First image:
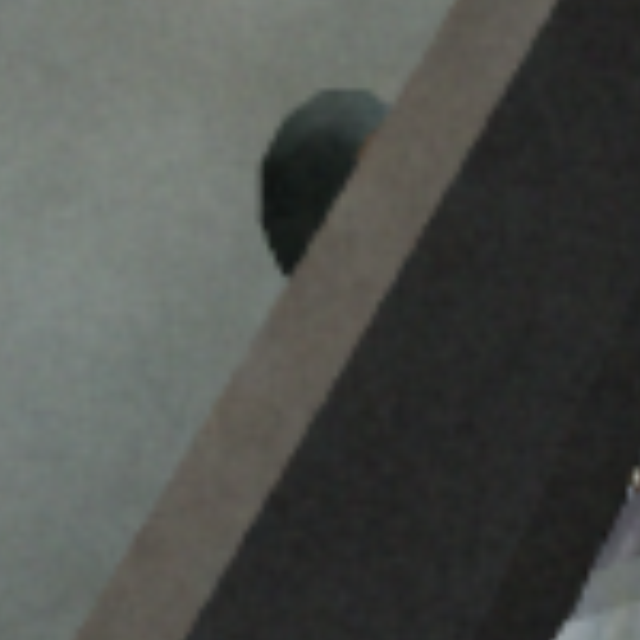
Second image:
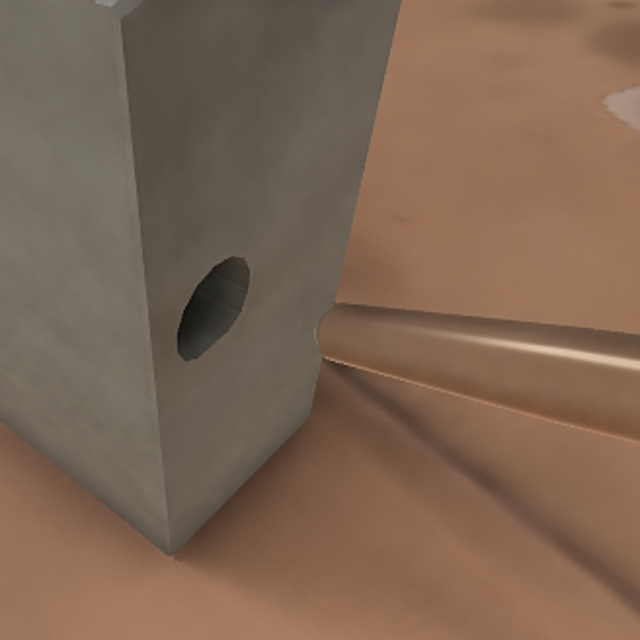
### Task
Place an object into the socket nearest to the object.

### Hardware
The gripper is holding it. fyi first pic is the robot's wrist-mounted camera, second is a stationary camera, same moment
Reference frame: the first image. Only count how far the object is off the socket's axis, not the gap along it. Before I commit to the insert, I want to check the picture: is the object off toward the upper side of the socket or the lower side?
It's off toward the lower side in the picture.
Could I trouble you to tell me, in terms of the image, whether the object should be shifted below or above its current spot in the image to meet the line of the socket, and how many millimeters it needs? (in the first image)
Above, 2.3 mm
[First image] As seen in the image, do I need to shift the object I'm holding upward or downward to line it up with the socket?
upward
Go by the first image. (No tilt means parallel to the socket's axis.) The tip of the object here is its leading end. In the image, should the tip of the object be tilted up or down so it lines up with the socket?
down
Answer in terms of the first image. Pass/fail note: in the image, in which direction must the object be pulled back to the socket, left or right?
Right
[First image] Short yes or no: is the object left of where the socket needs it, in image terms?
Yes
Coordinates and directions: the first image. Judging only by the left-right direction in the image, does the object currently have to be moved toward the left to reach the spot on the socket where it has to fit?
No
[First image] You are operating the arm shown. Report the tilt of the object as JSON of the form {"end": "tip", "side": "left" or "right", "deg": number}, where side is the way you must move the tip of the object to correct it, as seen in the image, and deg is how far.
{"end": "tip", "side": "left", "deg": 10.2}
